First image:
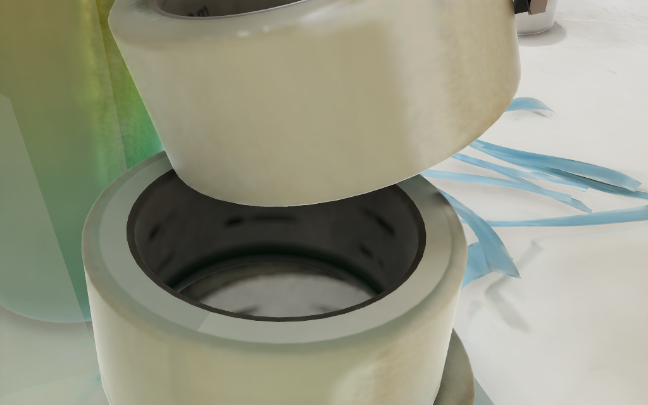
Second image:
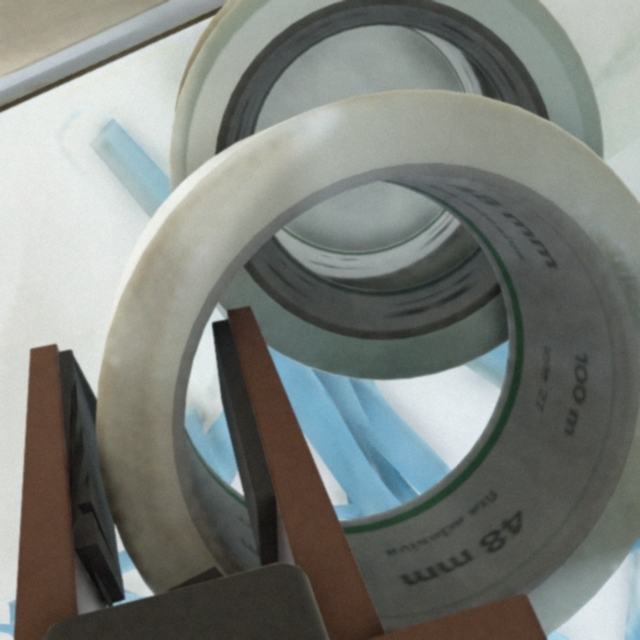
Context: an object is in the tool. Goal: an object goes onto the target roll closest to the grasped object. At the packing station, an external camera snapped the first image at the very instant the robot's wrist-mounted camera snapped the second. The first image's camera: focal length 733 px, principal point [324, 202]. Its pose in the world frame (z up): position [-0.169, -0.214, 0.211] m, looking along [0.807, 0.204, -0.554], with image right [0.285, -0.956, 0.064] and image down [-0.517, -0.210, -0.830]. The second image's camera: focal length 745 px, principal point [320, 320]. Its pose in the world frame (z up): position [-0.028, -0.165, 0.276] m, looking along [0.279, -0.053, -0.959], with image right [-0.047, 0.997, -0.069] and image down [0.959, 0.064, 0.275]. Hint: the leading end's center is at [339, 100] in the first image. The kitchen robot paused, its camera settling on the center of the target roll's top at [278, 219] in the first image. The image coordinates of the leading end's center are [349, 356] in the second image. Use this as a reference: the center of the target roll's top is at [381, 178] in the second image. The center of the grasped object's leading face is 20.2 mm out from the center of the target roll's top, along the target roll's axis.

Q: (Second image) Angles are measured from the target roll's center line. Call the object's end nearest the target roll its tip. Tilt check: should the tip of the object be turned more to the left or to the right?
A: right
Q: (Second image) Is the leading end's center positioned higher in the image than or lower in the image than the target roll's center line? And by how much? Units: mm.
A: Lower, 39 mm
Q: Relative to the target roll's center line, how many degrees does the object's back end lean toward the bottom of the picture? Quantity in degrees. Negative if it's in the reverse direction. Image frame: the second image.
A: -5.6
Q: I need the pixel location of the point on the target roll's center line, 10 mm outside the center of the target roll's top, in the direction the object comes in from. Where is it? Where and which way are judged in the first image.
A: [280, 189]
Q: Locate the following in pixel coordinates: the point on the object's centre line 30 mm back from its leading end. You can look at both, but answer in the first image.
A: [313, 7]
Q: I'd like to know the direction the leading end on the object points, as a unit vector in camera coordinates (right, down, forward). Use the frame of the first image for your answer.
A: [0.26, 0.79, 0.56]
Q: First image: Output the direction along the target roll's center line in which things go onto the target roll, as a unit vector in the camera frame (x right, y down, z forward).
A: [-0.06, 0.83, 0.55]
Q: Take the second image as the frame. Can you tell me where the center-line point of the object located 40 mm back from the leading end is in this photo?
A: [410, 405]
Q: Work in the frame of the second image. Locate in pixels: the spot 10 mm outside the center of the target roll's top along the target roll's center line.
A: [382, 182]
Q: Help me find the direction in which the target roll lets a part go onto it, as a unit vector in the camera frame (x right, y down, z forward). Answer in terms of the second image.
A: [0.07, -0.28, 0.96]
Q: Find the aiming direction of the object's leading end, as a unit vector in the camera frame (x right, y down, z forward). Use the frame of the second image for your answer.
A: [-0.24, -0.17, 0.96]
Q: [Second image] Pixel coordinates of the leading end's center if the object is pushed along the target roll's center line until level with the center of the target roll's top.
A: [351, 330]
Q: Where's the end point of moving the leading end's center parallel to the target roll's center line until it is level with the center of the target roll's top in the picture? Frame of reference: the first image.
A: [334, 157]
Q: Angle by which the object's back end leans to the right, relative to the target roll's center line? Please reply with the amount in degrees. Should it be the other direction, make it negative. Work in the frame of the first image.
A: -18.5
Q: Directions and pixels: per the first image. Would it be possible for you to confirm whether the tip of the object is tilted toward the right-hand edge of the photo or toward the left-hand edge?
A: It is tilted toward the right-hand edge.
